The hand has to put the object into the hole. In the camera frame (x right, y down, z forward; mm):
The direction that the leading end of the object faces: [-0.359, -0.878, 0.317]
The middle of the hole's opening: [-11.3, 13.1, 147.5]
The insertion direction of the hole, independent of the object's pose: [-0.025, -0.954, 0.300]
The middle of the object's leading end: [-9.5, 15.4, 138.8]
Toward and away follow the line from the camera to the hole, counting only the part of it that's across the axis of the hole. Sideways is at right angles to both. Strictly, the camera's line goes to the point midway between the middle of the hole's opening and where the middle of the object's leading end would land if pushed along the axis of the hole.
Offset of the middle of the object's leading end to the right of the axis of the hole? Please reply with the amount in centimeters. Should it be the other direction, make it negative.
0.1

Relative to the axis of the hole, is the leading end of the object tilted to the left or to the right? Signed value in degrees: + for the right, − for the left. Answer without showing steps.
-19

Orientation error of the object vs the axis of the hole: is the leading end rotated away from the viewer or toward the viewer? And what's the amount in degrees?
Away, 4°

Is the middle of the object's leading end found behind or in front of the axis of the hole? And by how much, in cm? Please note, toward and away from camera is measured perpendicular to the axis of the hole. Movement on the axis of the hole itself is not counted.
In front, 0.8 cm
